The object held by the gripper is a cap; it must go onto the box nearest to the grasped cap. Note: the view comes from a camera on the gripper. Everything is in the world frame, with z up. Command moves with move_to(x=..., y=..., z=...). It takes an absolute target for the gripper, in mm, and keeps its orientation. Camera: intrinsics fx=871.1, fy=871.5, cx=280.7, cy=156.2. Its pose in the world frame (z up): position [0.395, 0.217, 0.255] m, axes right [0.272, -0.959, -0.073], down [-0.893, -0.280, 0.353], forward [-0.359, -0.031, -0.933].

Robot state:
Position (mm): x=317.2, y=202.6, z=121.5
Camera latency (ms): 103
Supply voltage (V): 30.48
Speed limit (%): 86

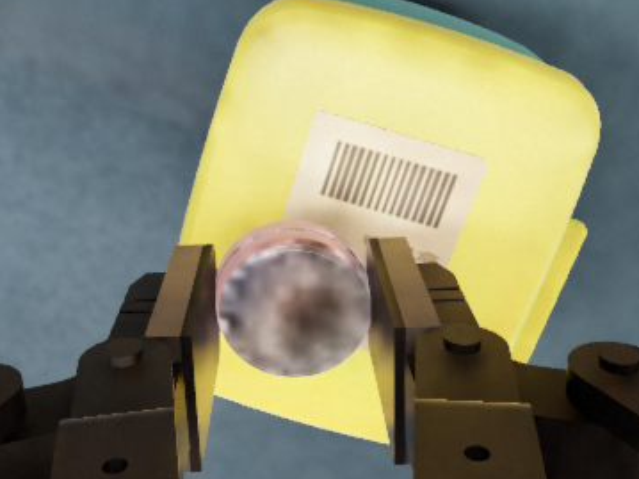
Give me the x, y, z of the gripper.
x=317.2, y=202.6, z=121.5

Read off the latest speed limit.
86%

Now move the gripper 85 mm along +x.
move_to(x=402.2, y=202.6, z=121.5)
